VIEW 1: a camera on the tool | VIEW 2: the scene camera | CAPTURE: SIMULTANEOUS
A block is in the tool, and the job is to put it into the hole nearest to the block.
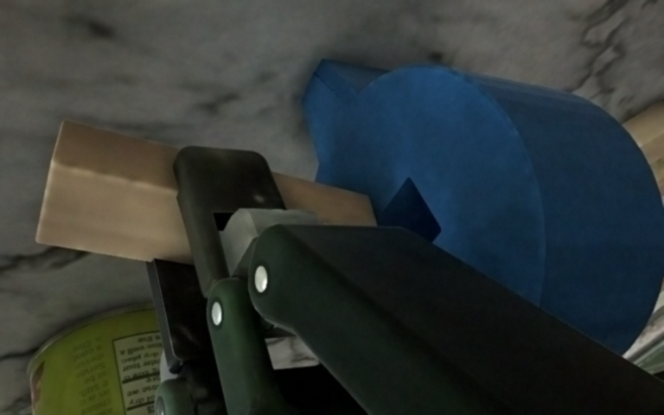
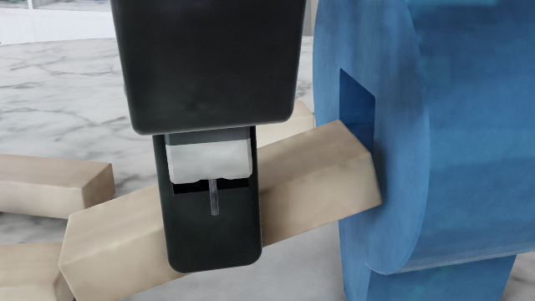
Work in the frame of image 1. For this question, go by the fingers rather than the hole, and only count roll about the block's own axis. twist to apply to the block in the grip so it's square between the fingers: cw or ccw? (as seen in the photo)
cw
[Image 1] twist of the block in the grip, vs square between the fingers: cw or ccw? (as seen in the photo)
ccw
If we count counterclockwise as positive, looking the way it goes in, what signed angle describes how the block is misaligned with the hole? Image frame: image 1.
2°
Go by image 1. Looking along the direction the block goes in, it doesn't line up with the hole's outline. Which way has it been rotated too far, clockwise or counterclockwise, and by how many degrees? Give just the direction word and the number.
counterclockwise 2
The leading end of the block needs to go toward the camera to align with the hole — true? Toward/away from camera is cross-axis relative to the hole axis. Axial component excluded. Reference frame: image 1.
Yes
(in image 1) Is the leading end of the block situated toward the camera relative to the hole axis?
No
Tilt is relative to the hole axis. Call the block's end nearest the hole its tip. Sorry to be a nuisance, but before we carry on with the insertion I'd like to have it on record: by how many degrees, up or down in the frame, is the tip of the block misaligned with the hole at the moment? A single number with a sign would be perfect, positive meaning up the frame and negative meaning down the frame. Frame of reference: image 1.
-12°
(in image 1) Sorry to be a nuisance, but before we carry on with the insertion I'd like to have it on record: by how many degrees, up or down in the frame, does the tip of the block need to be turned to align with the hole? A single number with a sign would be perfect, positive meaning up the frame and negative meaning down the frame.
+12°
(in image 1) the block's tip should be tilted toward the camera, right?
no
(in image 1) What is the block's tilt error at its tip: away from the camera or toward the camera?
The tip is off by 8° toward the camera.
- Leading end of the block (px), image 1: [353, 245]
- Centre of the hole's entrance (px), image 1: [396, 238]
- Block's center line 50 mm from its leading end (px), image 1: [166, 206]
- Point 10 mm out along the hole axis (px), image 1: [364, 239]
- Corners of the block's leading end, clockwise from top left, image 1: [369, 194], [381, 234], [338, 294], [329, 254]
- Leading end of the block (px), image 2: [360, 159]
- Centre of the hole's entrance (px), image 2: [355, 112]
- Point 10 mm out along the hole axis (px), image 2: [319, 116]
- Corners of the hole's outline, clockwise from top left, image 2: [339, 67], [375, 97], [373, 162], [339, 124]
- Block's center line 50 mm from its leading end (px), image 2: [173, 226]
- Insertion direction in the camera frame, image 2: [0.98, -0.11, 0.18]
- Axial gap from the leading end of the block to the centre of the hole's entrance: 2.7 mm
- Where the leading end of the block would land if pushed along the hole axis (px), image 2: [371, 157]
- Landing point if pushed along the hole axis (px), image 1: [361, 245]
